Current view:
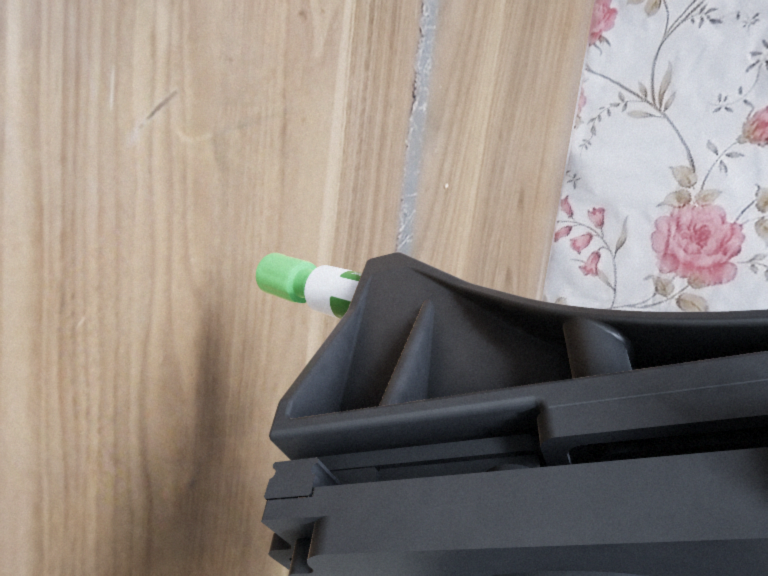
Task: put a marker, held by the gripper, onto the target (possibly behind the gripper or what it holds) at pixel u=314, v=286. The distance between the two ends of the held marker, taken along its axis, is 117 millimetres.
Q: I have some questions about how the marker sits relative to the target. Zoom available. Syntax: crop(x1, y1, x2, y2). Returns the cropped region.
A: crop(270, 240, 370, 340)
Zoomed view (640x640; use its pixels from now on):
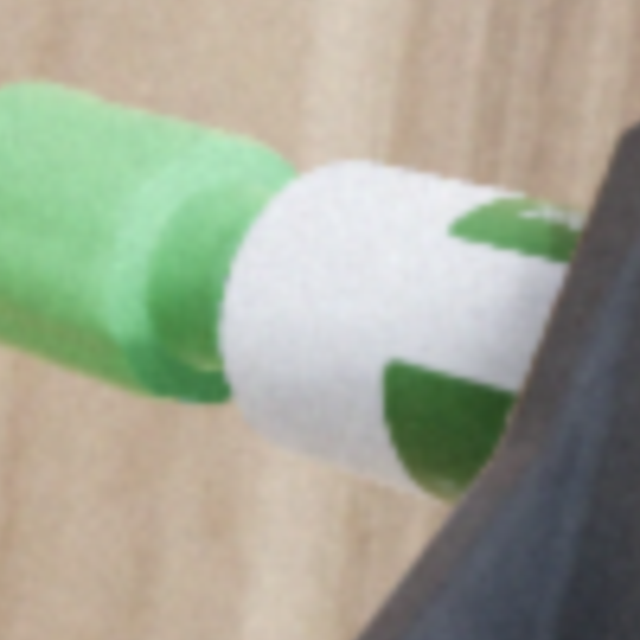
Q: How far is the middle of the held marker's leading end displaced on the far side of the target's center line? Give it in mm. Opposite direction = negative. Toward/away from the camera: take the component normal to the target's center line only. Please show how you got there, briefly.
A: Leading end at [334, 309], target at [286, 295]
Gap along the axis ≈ 8.0 mm
Pushed straight on, it lands at [246, 282]
Its miss has a component of 41.5 px nearer to the camera
Scale that way ≈ 13.09 px/mm
Offset = 41.5 / 13.09 = 3.2 mm
So: -3.2
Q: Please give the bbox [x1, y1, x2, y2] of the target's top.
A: [213, 205, 356, 383]
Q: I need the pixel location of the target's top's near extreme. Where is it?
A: [218, 274]
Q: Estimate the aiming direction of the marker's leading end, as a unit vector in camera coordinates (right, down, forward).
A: [-0.73, -0.17, 0.66]
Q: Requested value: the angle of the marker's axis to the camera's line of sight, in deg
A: 42
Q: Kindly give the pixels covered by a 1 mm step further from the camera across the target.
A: 12.9
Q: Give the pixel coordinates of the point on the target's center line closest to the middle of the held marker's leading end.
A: [374, 322]
